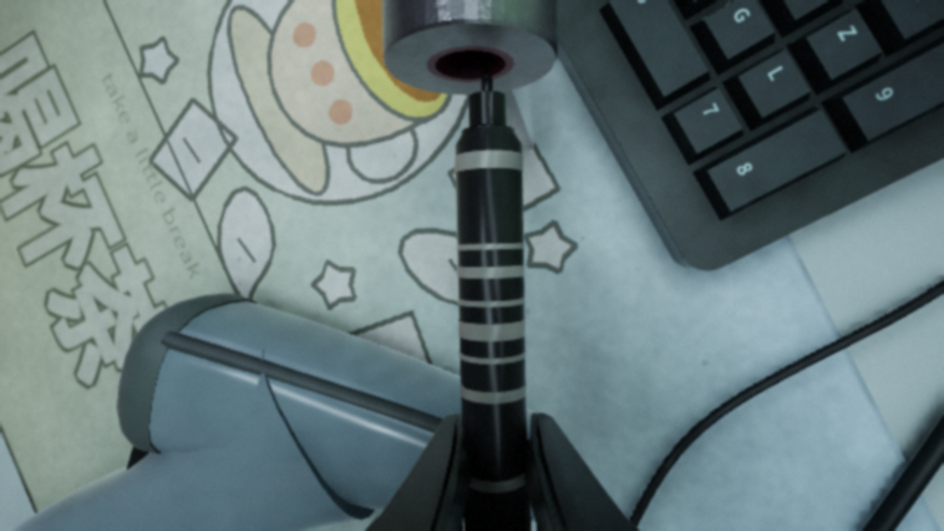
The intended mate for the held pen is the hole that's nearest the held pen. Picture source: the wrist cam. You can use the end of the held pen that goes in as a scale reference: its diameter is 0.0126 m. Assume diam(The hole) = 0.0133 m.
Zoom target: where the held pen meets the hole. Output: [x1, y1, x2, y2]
[270, 0, 670, 400]
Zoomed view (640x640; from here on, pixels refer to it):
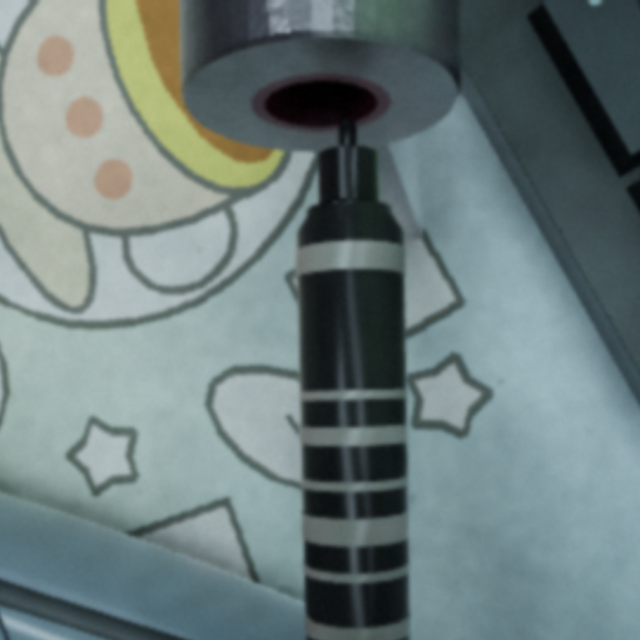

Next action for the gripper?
Move the held pen 3.0 mm to the left and 3.0 mm away from the viewer. Then push it straight in.

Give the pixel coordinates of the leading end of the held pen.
(347, 118)

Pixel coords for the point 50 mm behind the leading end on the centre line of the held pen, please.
(356, 551)

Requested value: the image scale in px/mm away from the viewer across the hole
3.5

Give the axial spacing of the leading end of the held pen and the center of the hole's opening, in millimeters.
2.8 mm

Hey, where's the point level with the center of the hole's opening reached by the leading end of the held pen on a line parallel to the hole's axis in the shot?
(346, 93)
